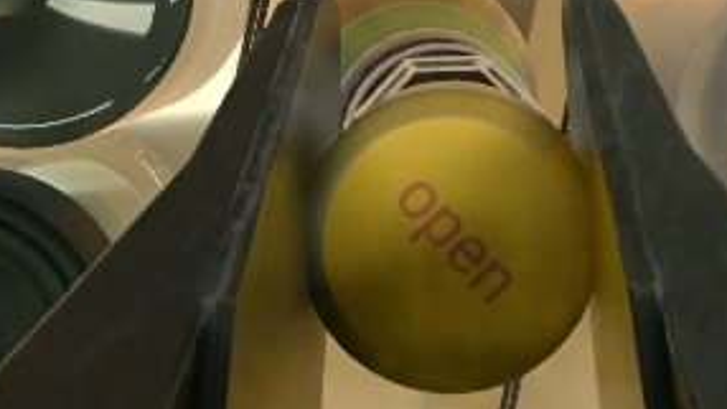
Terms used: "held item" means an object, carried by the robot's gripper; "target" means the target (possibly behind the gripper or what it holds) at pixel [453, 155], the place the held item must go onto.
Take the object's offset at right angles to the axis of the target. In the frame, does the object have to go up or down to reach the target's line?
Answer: It has to go up in the frame.

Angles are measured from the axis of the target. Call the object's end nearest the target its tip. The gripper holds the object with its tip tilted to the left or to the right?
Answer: The tip is tilted to the right.

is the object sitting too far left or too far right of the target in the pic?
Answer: too far left

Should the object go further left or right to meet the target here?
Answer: right

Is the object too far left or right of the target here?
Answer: left
